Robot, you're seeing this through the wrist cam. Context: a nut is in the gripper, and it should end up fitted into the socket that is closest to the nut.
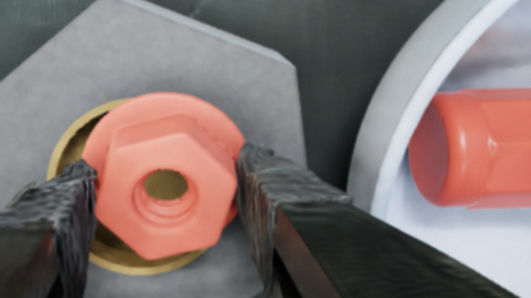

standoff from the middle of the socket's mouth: 10.9 mm
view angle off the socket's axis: 19.2 degrees
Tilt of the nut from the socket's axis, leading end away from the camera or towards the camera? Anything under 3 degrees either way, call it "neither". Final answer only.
towards
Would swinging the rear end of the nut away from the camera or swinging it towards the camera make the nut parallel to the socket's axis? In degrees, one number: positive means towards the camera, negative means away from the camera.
+7.1
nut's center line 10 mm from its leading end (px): [165, 193]
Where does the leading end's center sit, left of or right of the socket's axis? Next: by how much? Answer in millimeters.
right, 5.2 mm
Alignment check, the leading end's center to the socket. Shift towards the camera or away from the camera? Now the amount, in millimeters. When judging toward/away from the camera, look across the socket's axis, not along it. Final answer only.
away, 8.1 mm
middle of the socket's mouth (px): [140, 189]
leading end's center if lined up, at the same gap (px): [137, 206]
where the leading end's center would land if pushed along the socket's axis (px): [166, 156]
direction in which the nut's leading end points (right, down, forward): [-0.01, -0.36, 0.93]
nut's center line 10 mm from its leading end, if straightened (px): [165, 187]
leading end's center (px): [166, 171]
